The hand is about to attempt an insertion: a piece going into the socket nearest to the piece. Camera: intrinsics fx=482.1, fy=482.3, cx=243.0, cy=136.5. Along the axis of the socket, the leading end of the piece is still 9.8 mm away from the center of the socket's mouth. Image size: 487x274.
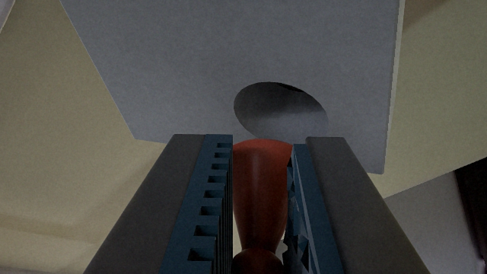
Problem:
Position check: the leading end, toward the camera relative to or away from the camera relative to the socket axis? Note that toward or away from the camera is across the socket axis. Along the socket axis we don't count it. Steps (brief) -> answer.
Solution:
Leading end at (266, 162), socket at (280, 117)
Gap along the axis ≈ 9.8 mm
Pushed straight in, it lands at (279, 122)
Its miss has a component of 5.0 px away from the camera
Scale that way ≈ 3.22 px/mm
Offset = 5.0 / 3.22 = 1.6 mm
Final answer: Away
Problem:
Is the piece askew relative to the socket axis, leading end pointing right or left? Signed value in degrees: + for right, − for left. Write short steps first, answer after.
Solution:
Leading end at (266, 162)
10 mm back along its center line: (262, 212)
If it were straight, that would be at (251, 209)
The difference has a component of 11.3 px right
At about 5.87 px/mm, that's 11.3 / 5.87 = 1.9 mm
Its back end leans asin(1.9 / 10) = 11° that way, so its leading end points left
Final answer: -11
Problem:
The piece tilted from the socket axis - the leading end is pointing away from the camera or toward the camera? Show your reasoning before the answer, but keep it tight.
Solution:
If it were straight, the piece would be seen about 57° from end-on
It's seen about 59° from end-on
Its back end leans 59 - 57 = 2° away from the camera, so its leading end points toward the camera
Final answer: Toward
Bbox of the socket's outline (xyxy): [233, 81, 328, 147]
